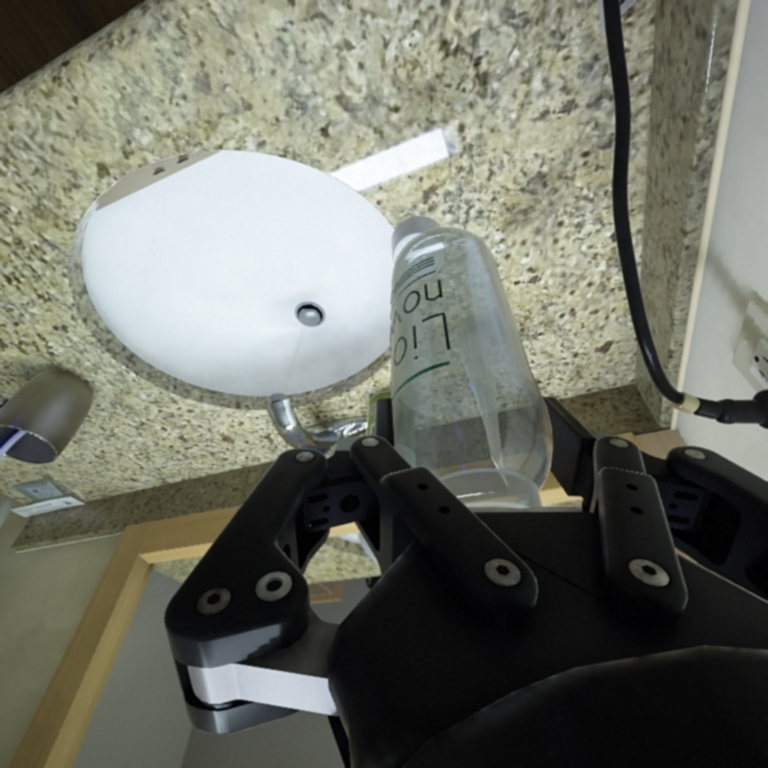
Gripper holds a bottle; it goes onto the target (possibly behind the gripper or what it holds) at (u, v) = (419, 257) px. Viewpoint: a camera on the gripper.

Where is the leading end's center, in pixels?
[442, 271]
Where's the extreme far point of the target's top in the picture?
[421, 280]
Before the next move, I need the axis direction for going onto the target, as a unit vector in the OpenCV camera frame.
[0.03, -0.71, 0.70]
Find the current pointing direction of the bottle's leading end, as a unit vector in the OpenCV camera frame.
[0.00, -0.76, 0.65]
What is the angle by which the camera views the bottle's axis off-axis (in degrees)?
35
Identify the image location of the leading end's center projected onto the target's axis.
[421, 289]
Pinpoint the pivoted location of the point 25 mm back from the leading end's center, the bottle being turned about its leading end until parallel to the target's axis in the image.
[445, 297]
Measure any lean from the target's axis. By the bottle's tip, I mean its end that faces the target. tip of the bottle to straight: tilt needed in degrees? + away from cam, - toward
+4°
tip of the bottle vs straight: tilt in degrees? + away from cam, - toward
-4°
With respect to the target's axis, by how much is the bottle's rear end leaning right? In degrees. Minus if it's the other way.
+1
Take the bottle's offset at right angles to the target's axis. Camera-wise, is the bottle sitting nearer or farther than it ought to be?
nearer
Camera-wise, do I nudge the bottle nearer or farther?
farther
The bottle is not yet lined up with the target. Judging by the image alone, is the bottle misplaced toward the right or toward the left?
Toward the right
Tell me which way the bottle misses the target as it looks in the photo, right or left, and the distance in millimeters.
Right, 12.7 millimeters
